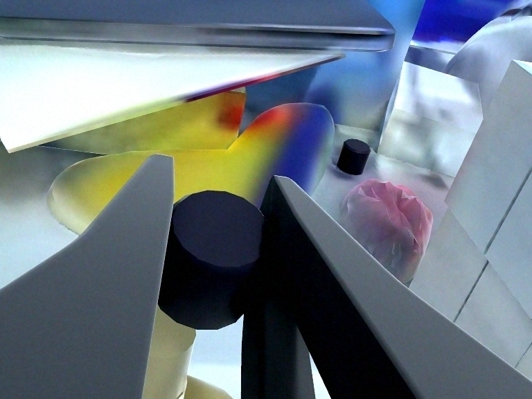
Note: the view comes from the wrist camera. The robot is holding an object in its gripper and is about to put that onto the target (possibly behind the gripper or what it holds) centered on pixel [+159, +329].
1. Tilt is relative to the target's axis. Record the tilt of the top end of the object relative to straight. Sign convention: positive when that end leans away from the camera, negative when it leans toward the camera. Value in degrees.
-13°

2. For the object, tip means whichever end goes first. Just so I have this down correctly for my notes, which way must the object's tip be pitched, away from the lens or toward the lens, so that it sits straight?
Toward

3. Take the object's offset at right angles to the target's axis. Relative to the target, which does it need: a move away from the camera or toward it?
away

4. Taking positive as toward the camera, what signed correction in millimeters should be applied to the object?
-0.6 mm

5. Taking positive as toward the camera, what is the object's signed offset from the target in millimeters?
+0.6 mm

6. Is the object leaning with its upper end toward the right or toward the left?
Its upper end is leaning toward the right.

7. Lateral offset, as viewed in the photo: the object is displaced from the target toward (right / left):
Right

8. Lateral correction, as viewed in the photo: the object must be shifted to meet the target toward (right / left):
Left
